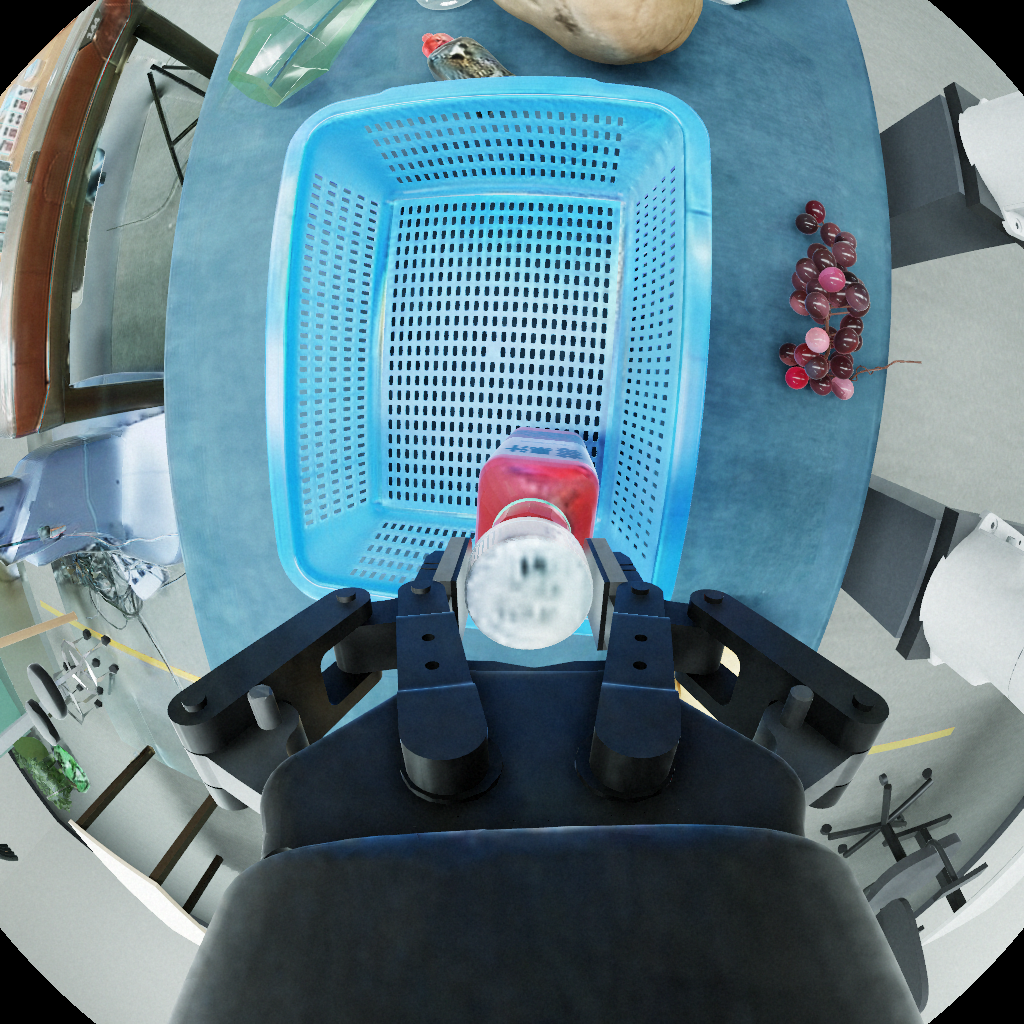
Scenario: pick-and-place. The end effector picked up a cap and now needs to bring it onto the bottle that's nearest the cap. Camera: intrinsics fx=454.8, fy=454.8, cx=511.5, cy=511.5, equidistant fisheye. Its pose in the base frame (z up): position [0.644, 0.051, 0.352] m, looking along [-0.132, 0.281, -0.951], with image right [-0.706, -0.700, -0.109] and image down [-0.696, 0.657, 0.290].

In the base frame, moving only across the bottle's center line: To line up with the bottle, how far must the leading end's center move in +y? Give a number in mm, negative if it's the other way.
5

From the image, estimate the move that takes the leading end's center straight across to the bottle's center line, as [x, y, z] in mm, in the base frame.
[-1.6, 4.5, 0.0]

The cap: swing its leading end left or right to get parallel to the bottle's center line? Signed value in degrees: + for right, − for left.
6

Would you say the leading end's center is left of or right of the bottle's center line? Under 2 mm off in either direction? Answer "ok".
ok

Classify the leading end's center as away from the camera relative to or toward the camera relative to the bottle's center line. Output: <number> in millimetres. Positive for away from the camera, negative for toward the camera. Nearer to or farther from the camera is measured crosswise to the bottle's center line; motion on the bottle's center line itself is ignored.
-5

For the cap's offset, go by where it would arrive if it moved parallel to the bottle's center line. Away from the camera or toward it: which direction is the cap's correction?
Away from the camera.

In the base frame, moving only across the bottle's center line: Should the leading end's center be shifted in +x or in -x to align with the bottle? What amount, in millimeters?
2 mm -x

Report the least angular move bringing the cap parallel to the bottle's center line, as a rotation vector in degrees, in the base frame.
[-4, 4, 0]

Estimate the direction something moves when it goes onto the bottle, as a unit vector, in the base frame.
[0.00, 0.00, -1.00]
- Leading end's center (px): (527, 574)
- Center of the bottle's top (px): (528, 553)
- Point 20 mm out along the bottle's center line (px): (523, 575)
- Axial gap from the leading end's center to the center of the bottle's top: 29 mm
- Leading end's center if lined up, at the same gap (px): (521, 585)
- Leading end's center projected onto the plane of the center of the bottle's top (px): (533, 543)
